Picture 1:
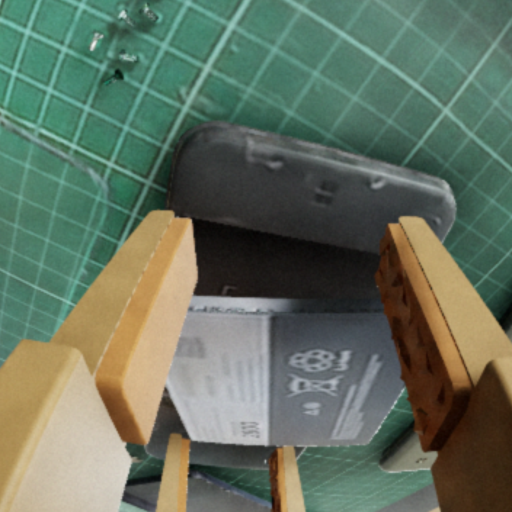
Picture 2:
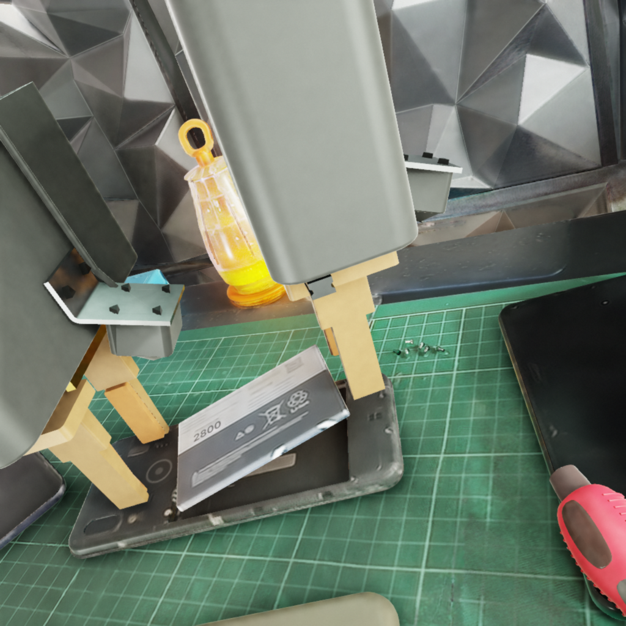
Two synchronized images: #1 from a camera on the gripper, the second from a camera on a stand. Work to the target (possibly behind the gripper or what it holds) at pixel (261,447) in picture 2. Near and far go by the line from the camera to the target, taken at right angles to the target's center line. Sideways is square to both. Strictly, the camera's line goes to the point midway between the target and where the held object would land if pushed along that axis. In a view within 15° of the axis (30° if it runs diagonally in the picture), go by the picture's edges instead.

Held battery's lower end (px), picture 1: [284, 388]
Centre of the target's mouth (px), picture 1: [267, 350]
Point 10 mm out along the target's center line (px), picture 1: [269, 378]
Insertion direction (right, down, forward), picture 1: [-0.08, -0.53, 0.84]
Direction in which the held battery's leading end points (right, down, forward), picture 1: [0.01, -0.64, 0.77]
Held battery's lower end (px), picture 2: [257, 422]
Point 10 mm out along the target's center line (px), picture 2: [253, 431]
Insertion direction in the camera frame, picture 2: [0.34, 0.79, 0.50]
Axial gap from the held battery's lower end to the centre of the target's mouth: 16.0 mm
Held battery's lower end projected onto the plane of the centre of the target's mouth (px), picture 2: [271, 448]
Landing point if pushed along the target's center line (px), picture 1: [280, 341]

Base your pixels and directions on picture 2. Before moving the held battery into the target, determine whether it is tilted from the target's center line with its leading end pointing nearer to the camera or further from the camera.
Nearer

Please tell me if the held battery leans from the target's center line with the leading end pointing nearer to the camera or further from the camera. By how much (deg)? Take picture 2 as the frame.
Nearer, 6°

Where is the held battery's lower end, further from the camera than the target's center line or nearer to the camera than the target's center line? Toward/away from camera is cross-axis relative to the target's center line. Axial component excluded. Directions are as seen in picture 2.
Nearer

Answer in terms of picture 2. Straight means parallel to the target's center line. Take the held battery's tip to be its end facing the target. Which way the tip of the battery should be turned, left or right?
It should be turned to the left.

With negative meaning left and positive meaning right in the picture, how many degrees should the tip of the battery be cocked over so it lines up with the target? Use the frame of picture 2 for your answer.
-6°

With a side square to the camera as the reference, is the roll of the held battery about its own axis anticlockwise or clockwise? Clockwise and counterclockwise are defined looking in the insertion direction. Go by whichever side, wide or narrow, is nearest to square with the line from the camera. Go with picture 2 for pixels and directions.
Clockwise

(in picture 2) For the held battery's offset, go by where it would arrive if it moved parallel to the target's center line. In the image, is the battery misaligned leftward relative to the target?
No

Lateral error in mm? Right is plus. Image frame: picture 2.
3.5 mm

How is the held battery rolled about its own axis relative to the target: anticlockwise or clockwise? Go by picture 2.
Anticlockwise

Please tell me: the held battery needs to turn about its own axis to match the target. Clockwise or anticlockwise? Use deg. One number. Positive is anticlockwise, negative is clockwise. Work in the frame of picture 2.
-14

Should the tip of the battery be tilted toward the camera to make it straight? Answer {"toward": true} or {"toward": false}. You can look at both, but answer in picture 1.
{"toward": false}
